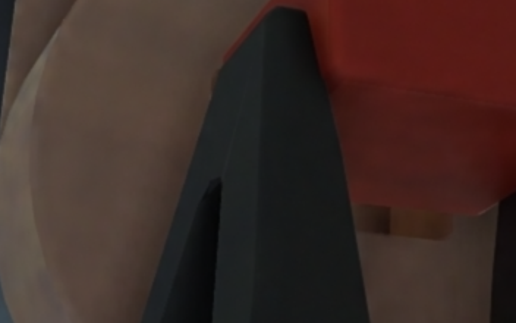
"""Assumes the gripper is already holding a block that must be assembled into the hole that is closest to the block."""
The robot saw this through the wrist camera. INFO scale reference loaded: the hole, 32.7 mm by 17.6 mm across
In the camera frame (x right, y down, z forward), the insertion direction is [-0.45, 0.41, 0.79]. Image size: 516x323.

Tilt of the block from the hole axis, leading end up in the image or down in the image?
down
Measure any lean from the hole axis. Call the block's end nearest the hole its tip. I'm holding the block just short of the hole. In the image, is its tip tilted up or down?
Down
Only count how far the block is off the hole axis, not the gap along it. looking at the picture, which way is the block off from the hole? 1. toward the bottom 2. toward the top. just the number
1
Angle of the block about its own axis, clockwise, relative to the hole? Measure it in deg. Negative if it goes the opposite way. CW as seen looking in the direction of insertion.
-1
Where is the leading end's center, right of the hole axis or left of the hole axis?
left
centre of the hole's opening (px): (334, 155)
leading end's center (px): (351, 138)
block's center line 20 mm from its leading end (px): (437, 64)
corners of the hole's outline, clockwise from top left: (212, 66), (451, 106), (453, 242), (200, 212)
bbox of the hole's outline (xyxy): [200, 66, 453, 242]
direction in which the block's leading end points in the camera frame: [-0.45, 0.49, 0.75]
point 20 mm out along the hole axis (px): (407, 109)
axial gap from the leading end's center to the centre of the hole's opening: 17.8 mm
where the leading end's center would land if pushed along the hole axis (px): (290, 177)
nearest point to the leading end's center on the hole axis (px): (399, 115)
